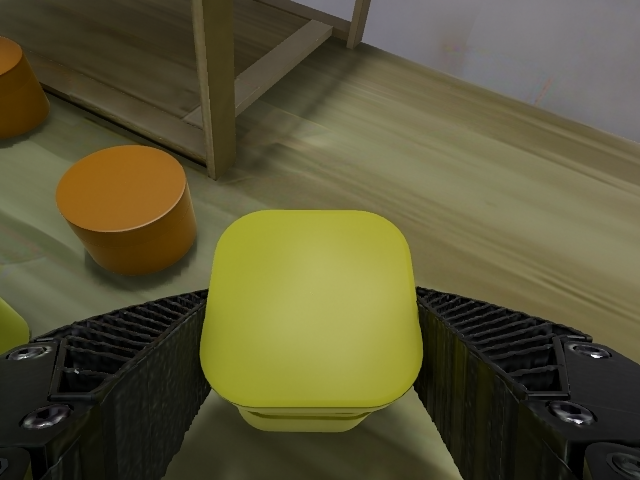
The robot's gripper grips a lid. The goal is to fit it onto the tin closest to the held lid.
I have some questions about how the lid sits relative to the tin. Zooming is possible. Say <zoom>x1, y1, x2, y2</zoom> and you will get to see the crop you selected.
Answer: <zoom>120, 140, 460, 480</zoom>
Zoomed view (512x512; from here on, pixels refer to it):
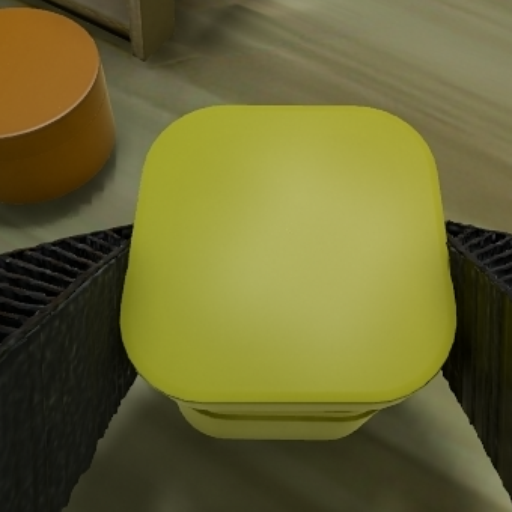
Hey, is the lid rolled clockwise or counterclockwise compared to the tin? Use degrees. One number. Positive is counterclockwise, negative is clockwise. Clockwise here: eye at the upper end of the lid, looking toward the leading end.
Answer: 0
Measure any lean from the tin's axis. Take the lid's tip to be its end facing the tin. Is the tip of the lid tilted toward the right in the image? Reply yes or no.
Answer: yes
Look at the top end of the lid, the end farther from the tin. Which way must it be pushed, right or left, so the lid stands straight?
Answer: Right
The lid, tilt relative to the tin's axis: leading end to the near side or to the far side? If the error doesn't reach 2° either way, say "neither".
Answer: Far side
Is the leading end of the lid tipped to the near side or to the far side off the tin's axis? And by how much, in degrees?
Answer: 7° to the far side
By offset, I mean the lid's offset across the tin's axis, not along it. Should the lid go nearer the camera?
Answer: No
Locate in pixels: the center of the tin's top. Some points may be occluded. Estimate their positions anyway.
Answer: (288, 290)
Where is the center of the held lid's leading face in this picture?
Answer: (290, 254)
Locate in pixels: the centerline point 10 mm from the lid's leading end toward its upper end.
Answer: (289, 234)
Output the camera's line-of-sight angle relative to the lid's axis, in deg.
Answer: 20
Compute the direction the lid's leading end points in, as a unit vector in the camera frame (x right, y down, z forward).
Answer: [-0.01, 0.50, 0.86]
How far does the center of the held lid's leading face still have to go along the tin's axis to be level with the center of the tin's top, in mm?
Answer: 28.5 mm
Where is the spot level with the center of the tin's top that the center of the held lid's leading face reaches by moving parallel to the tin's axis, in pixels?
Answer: (278, 307)
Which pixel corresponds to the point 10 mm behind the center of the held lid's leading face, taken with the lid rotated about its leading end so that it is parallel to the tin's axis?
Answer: (295, 229)
